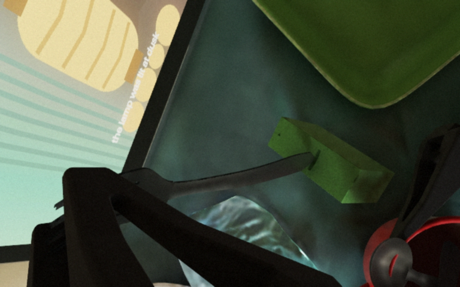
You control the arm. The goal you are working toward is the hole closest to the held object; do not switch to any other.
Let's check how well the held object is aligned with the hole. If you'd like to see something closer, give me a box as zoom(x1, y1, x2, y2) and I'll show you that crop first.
zoom(240, 110, 340, 210)
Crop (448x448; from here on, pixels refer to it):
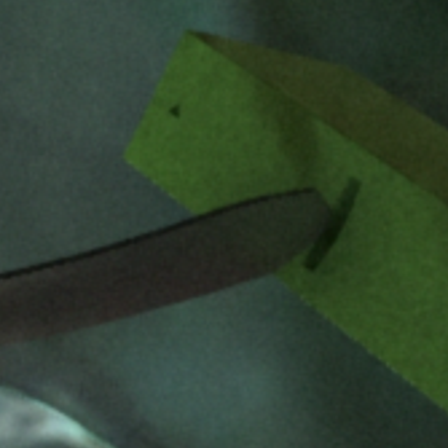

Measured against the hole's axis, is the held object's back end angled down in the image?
yes

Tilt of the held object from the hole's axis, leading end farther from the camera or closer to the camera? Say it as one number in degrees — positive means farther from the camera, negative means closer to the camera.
10

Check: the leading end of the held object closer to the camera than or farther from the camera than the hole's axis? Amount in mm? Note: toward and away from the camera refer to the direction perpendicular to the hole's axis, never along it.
0.3 mm closer

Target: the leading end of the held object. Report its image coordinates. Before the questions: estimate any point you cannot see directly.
(322, 225)

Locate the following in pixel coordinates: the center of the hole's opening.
(333, 225)

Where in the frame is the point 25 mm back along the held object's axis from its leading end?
(244, 242)

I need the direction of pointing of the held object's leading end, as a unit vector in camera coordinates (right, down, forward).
[0.61, -0.05, 0.79]

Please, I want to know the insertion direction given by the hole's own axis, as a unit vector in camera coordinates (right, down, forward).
[0.73, 0.10, 0.68]

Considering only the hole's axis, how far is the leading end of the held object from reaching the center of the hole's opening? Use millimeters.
3.3 mm

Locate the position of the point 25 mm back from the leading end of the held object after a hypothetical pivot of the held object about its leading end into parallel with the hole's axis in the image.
(218, 213)

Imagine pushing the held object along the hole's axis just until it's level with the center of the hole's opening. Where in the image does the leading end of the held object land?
(334, 227)

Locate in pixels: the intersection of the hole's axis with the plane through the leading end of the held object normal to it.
(320, 224)
